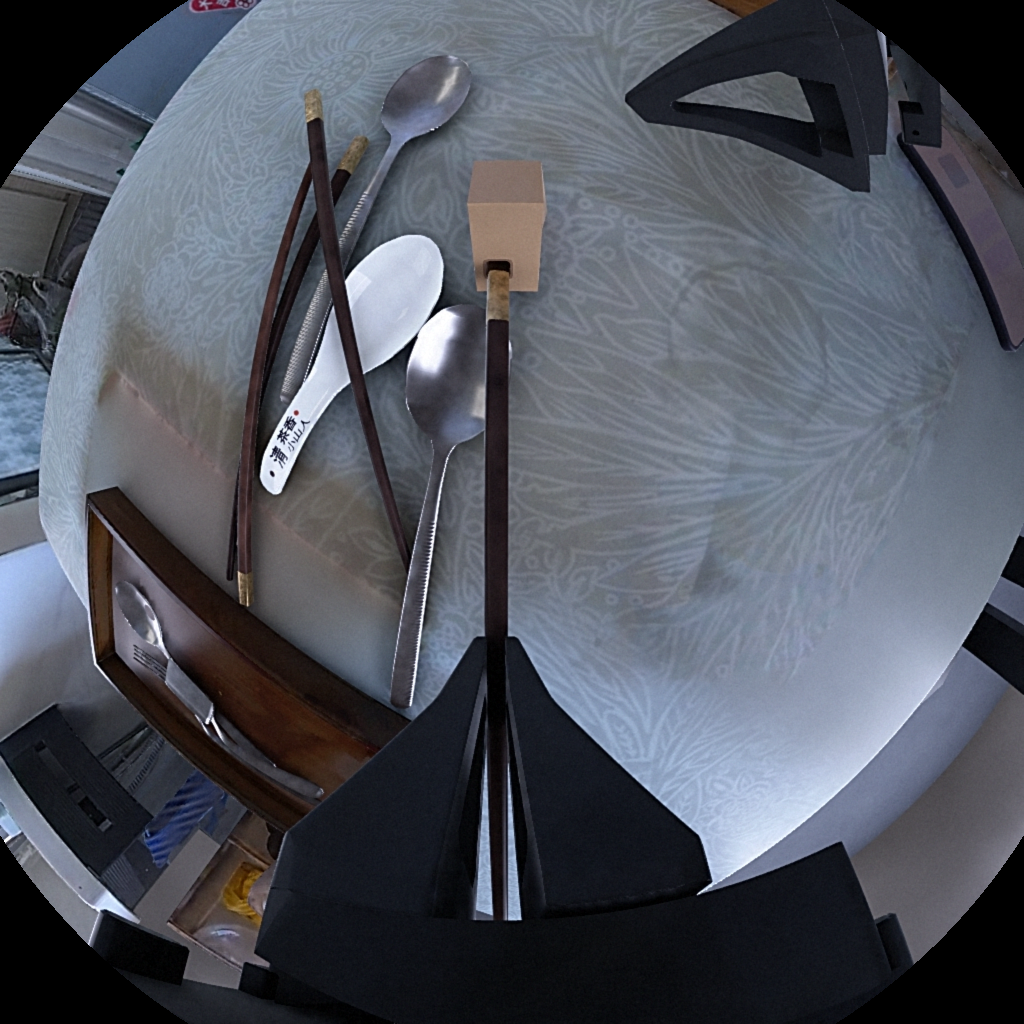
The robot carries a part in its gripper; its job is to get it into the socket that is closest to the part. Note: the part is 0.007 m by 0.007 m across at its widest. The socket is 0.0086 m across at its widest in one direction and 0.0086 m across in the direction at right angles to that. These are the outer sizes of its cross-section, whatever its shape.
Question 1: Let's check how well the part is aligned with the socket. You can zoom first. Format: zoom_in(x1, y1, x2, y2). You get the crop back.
zoom_in(450, 230, 560, 340)
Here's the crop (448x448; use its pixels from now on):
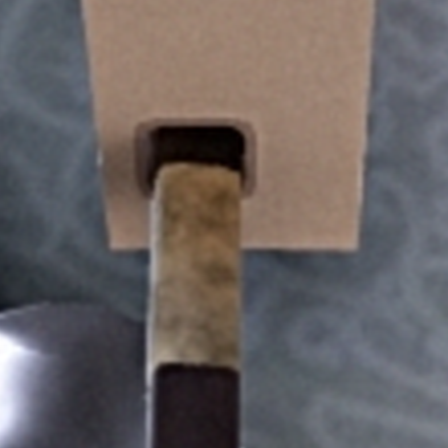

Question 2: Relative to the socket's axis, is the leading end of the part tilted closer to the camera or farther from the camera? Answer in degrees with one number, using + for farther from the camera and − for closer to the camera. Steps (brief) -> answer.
If it were straight, the part would be seen about 45° from end-on
It's seen about 48° from end-on
Its back end leans 48 - 45 = 3° farther from the camera, so its leading end points closer to the camera
=> -3

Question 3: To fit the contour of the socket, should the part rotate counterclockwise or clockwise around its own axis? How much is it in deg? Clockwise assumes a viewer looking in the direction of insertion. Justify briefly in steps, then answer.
Across its leading end, its midline runs from [155, 180] to [237, 188]
Matched to the socket, that would run from [154, 185] to [238, 183]
So it's rolled about 10° clockwise
=> counterclockwise, 10 degrees
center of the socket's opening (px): [195, 160]
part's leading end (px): [196, 184]
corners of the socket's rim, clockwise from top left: [142, 125], [246, 125], [246, 194], [147, 194]
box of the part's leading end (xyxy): [150, 153, 244, 213]
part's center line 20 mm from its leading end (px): [193, 368]
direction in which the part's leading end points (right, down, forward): [0.00, -0.99, 0.16]
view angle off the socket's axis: 44 degrees
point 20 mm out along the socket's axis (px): [187, 331]
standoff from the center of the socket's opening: 2.7 mm
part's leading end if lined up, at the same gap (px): [194, 182]
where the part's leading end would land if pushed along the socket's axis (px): [197, 162]
